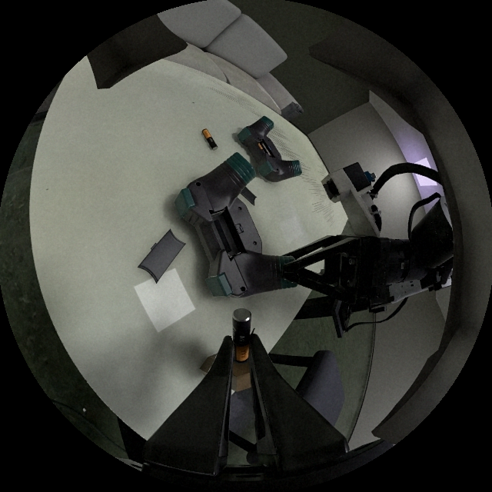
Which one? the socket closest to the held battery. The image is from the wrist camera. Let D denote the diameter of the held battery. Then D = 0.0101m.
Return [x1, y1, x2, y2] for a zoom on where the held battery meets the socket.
[200, 290, 300, 390]
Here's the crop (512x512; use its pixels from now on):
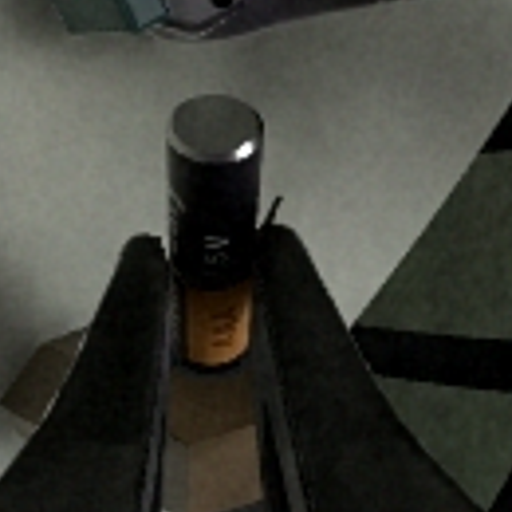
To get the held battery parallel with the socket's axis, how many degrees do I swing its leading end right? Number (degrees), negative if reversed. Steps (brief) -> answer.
Leading end at (209, 346)
30 mm back along its center line: (212, 211)
If it were straight, that would be at (215, 211)
The difference has a component of 2.6 px left
At about 9.03 px/mm, that's 2.6 / 9.03 = 0.3 mm
Its back end leans asin(0.3 / 30) = 1° that way, so its leading end points right
Answer: -1
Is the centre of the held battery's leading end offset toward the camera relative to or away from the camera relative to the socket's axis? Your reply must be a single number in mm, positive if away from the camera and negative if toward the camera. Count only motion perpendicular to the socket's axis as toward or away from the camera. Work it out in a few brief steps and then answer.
Leading end at (209, 346), socket at (210, 342)
Gap along the axis ≈ 1.4 mm
Pushed straight in, it lands at (209, 351)
Its miss has a component of 9.3 px toward the camera
Scale that way ≈ 5.89 px/mm
Offset = 9.3 / 5.89 = 1.6 mm
Answer: -1.6
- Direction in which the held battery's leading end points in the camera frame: [-0.03, 0.93, 0.37]
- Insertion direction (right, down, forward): [-0.04, 0.93, 0.37]
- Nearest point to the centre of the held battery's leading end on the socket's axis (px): (210, 337)
